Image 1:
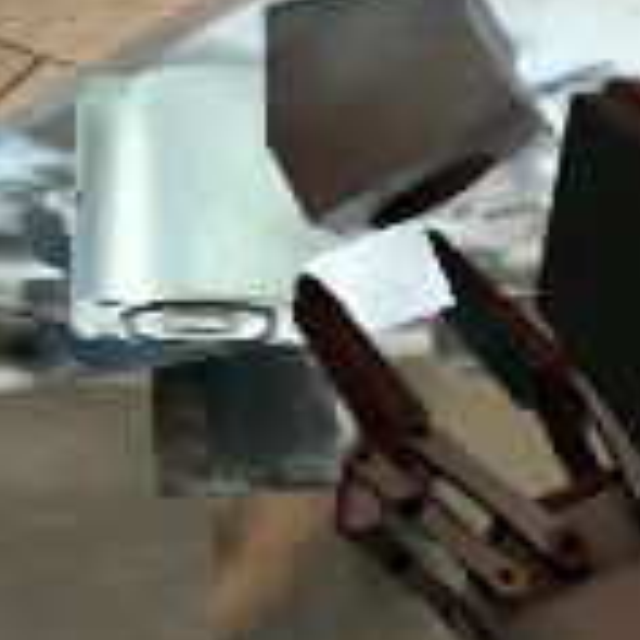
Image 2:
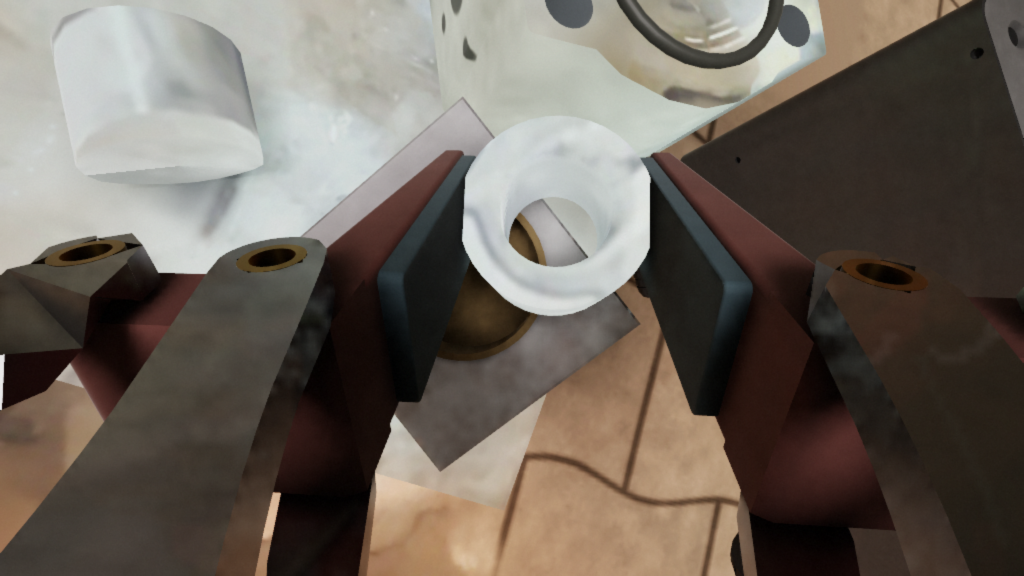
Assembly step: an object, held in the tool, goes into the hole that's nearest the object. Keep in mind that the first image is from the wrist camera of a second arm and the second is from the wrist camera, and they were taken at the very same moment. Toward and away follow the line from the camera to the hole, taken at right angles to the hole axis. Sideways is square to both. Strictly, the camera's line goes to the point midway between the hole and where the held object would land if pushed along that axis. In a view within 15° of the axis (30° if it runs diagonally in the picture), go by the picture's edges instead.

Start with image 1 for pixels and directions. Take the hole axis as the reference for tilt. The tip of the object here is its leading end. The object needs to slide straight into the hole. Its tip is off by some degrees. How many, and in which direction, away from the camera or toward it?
9 degrees, toward the camera.

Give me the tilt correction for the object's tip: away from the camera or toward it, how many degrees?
Away from the camera, 9°

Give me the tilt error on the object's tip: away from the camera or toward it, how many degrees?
Toward the camera, 9°

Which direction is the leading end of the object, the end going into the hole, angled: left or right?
right

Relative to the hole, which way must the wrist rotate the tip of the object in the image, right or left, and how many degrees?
Left, 6 degrees

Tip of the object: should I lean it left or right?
Left.

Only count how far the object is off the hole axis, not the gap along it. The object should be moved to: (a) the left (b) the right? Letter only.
b

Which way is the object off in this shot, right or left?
It's off to the left.
